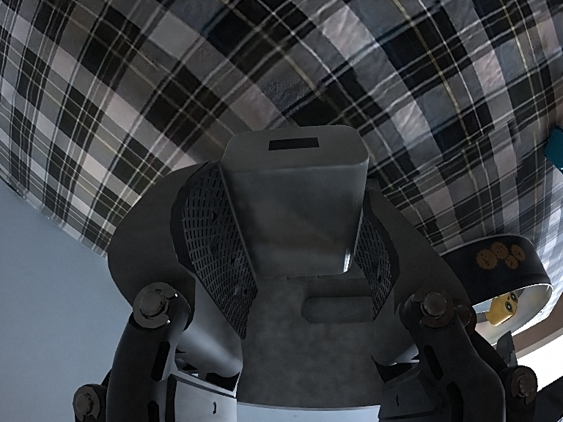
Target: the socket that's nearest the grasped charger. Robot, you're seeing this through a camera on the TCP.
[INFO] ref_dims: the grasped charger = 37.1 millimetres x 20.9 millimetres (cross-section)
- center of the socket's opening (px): (344, 299)
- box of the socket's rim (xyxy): [300, 276, 390, 323]
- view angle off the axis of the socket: 28°
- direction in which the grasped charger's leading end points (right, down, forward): [0.10, 0.71, 0.69]
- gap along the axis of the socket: 8.2 mm
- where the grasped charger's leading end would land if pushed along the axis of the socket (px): (303, 284)
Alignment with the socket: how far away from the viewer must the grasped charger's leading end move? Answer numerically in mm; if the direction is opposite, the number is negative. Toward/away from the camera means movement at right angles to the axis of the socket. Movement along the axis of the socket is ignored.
-7.5
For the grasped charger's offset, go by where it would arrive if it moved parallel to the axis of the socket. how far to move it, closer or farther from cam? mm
closer, 7.5 mm
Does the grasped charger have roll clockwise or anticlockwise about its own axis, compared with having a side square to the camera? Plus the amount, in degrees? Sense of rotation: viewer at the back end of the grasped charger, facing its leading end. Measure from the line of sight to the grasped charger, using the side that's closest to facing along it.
clockwise, 1°
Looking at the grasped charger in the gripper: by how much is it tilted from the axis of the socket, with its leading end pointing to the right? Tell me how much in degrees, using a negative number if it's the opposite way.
-1
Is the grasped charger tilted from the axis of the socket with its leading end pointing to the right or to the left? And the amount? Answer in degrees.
left, 1°
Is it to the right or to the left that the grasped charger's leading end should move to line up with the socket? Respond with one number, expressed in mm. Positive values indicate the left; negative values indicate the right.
-18.9
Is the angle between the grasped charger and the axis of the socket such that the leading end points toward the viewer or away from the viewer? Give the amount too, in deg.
away, 2°
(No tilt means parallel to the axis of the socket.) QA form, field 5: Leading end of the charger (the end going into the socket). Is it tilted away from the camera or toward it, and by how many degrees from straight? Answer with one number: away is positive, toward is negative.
2°
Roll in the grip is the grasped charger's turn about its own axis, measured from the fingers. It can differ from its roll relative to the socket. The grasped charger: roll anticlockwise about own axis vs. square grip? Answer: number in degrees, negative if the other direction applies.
0
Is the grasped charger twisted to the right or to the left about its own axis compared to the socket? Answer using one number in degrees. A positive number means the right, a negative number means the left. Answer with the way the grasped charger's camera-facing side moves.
4
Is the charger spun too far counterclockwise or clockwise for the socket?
Counterclockwise
